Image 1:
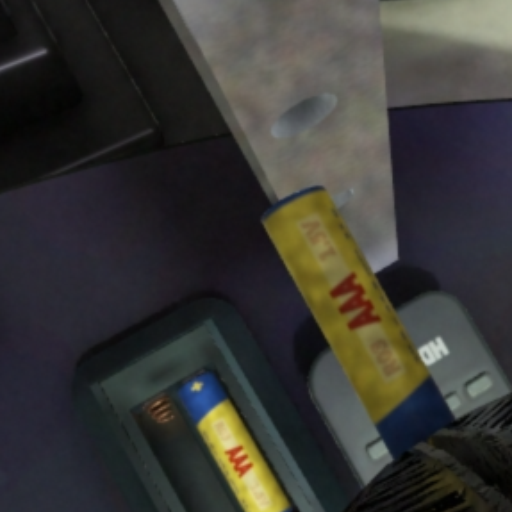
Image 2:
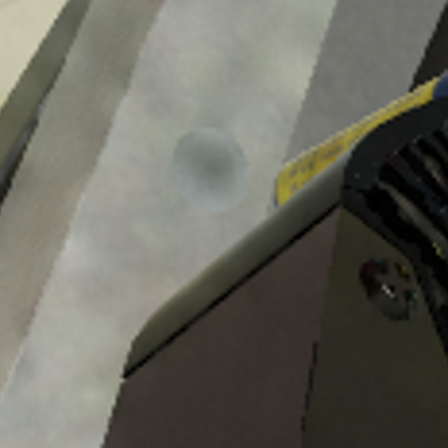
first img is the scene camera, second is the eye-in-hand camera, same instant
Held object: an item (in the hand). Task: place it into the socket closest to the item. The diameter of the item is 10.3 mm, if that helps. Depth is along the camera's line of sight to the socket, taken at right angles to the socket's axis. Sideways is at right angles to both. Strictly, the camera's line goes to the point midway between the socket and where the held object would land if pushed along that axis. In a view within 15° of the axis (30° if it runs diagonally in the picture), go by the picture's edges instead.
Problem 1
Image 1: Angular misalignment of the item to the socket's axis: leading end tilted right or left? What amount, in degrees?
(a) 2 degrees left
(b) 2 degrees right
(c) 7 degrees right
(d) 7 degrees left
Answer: b

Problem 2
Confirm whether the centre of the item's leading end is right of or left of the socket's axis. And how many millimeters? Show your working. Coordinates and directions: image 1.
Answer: Leading end at (291, 201), socket at (304, 116)
Gap along the axis ≈ 12.3 mm
Pushed straight in, it lands at (250, 134)
Its miss has a component of 55.4 px left
Scale that way ≈ 6.65 px/mm
Offset = 55.4 / 6.65 = 8.3 mm
Final answer: left, 8.3 mm

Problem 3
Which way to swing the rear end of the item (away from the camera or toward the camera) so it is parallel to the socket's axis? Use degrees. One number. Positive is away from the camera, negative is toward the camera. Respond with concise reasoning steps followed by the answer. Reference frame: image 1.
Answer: If it were straight, the item would be seen about 73° from end-on
It's seen about 77° from end-on
Its rear end leans 77 - 73 = 4° away from the camera, so its leading end points toward the camera
Final answer: -4

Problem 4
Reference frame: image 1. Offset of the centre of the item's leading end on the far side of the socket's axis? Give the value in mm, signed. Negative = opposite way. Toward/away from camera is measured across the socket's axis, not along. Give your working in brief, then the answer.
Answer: Image 1: leading end at (291, 201), socket at (304, 116)
Image 2: leading end at (304, 200), socket at (211, 169)
Let g be the gap along the axis, d the offset away from image 1's camera, and s the offset to the right in image 1
s ≈ -8.3 mm
In image 1 it looks 9.8 mm out along the axis: 0.93 g + 0.37 d + 0.01 s = 9.8
In image 2 it looks 9.1 mm across the axis (down is positive): -0.64 d - 0.77 s = 9.1
Solving: g = 12.3 mm, d = -4.2 mm
Final answer: -4.2
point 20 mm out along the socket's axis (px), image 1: (370, 221)
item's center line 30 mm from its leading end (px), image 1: (391, 379)
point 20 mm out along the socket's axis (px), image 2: (288, 126)
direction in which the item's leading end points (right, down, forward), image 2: [-0.59, 0.36, 0.72]
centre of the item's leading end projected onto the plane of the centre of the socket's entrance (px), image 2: (256, 223)

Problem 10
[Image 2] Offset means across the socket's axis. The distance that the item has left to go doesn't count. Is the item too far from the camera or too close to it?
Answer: Too far from the camera, by 2.5 mm.

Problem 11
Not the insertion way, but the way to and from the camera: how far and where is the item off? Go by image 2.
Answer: 2.5 mm too far from the camera
